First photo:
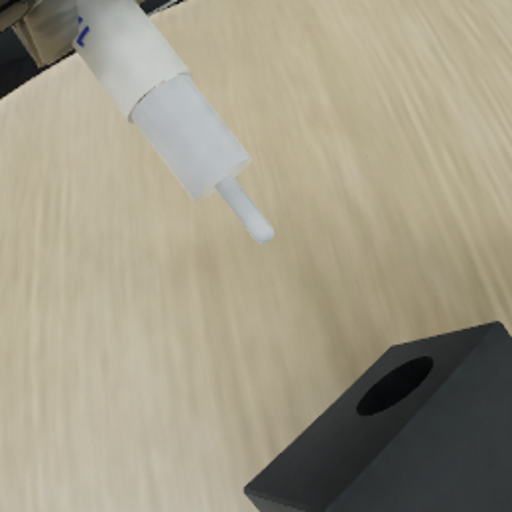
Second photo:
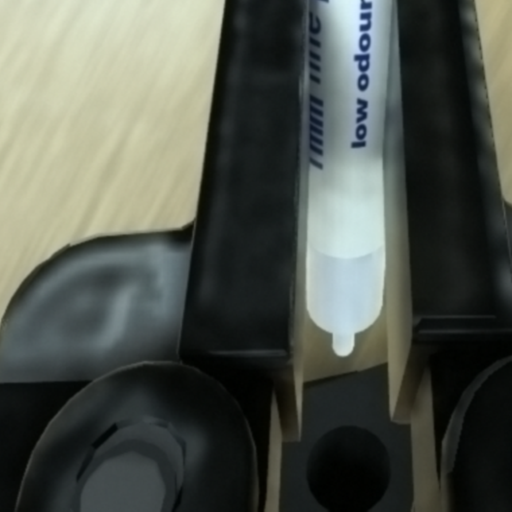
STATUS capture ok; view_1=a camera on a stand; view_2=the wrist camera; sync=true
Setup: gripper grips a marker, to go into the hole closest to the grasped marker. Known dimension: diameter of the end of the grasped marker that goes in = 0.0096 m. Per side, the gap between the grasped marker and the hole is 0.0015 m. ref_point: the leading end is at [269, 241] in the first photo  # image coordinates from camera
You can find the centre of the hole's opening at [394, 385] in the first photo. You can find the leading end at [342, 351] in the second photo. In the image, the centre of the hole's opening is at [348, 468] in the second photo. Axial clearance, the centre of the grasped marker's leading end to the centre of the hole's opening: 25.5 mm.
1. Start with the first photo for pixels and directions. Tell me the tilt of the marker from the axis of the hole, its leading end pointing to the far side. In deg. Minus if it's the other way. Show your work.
If it were straight, the marker would be seen about 90° from end-on
It's seen about 91° from end-on
Its rear end leans 91 - 90 = 1° to the far side, so its leading end points to the near side
Answer: -1

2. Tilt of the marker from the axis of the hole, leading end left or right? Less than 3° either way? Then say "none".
none

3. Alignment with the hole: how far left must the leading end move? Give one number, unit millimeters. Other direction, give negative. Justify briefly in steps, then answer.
Leading end at [269, 241], hole at [394, 385]
Gap along the axis ≈ 25.5 mm
Pushed straight in, it lands at [379, 390]
Its miss has a component of 15.1 px left
Scale that way ≈ 7.26 px/mm
Offset = 15.1 / 7.26 = 2.1 mm
Answer: -2.1

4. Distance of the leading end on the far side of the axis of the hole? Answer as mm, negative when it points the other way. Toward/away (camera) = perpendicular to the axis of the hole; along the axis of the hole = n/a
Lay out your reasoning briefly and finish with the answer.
The first photo: leading end at [269, 241], hole at [394, 385]
The second photo: leading end at [342, 351], hole at [348, 468]
Let g be the gap along the axis, d the offset away from the first photo's camera, and s the offset to the right in the first photo
s ≈ -2.1 mm
In the first photo it looks 25.0 mm out along the axis: 0.95 g + 0.31 d = 25.0
In the second photo it looks 13.4 mm out along the axis: 0.44 g + 0.89 d - 0.09 s = 13.4
Solving: g = 25.6 mm, d = 2.2 mm
Answer: +2.2
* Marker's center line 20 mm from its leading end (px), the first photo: [181, 125]
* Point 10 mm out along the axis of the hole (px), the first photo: [352, 327]
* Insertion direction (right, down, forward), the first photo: [0.59, 0.80, 0.12]
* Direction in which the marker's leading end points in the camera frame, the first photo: [0.60, 0.79, 0.10]
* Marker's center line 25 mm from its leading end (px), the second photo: [346, 221]
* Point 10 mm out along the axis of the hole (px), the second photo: [351, 432]
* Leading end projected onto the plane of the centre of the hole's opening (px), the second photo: [337, 450]
